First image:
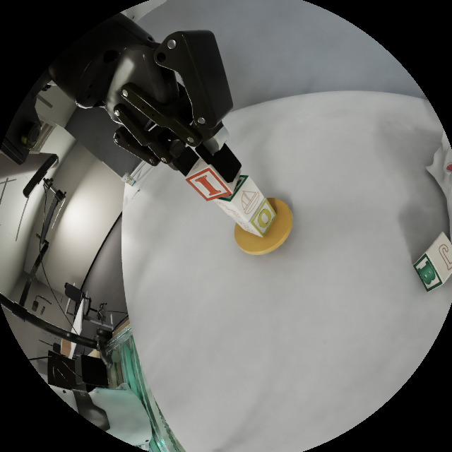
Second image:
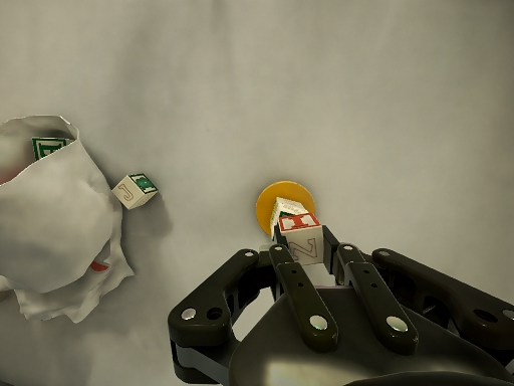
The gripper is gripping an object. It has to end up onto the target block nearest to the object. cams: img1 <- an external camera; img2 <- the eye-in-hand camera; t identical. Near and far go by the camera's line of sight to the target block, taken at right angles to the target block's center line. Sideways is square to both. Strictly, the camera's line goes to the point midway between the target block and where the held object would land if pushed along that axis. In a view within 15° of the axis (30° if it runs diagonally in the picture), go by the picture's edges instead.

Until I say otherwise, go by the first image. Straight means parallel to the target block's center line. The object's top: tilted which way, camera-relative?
Away from the camera.

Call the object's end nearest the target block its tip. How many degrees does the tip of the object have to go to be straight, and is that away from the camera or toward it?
3.5°, away from the camera

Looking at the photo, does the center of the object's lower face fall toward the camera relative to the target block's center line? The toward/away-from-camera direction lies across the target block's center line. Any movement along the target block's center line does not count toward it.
No

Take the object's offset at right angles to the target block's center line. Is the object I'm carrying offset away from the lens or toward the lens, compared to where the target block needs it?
It's offset away from the lens.

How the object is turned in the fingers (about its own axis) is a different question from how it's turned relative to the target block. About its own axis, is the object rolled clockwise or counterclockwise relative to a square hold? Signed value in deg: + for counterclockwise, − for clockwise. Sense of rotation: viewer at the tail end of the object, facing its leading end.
9.0

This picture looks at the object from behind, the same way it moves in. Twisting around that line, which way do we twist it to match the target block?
Clockwise.

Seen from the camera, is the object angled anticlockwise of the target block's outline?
Yes
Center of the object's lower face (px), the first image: [224, 186]
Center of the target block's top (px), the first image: [228, 186]
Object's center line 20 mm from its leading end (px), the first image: [210, 170]
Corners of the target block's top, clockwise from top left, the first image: [227, 173], [249, 174], [230, 202], [209, 197]
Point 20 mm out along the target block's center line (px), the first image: [215, 170]
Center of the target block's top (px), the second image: [292, 230]
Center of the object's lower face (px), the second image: [297, 230]
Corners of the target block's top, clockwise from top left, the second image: [280, 210], [313, 218], [303, 249], [271, 241]
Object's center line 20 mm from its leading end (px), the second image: [301, 241]
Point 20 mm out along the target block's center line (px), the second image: [294, 239]
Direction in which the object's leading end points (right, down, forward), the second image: [0.03, -0.23, 0.97]
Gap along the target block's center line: 1 mm
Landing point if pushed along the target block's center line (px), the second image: [296, 230]
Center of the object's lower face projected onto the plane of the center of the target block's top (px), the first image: [225, 187]
